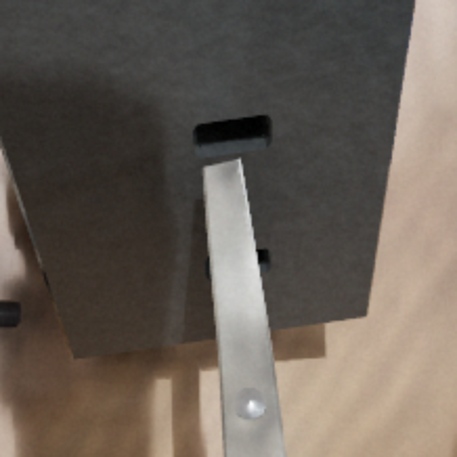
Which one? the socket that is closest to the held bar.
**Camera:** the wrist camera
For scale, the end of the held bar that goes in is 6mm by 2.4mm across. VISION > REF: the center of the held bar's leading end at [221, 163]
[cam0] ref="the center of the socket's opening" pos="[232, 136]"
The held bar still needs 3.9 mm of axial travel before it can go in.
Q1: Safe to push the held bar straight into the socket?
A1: Not yet. Tilt the held bar's back end 4° to the right and 8° toward the viewer, pivoting on its leading end. Shift the held bar 0.0020 m to the right. Then guide it straight in.

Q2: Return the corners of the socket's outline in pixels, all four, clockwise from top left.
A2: [192, 125], [271, 113], [271, 148], [195, 159]

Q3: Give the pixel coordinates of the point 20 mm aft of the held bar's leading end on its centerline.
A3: [236, 308]

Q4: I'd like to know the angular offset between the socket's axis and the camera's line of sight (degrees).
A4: 49

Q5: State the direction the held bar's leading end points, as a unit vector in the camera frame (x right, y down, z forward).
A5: [-0.07, -0.91, 0.40]

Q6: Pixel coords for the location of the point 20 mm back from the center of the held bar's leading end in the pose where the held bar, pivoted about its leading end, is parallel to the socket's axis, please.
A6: [246, 295]

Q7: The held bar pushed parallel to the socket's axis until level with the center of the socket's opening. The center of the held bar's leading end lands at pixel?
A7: [217, 140]

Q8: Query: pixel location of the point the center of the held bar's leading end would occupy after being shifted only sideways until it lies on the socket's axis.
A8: [237, 159]

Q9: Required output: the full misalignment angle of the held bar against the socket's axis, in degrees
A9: 9
